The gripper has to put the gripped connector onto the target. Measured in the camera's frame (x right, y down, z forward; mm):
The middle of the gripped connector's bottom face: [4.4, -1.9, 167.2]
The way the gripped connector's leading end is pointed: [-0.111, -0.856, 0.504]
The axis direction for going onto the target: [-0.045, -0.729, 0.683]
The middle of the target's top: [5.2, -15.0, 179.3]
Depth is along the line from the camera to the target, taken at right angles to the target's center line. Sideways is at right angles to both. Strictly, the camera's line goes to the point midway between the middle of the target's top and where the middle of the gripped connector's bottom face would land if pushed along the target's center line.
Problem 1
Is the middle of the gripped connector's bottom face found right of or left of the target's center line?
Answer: left
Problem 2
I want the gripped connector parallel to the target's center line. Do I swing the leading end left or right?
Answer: right
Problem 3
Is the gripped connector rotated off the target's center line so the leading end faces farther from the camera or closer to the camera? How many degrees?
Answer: closer, 12.9°
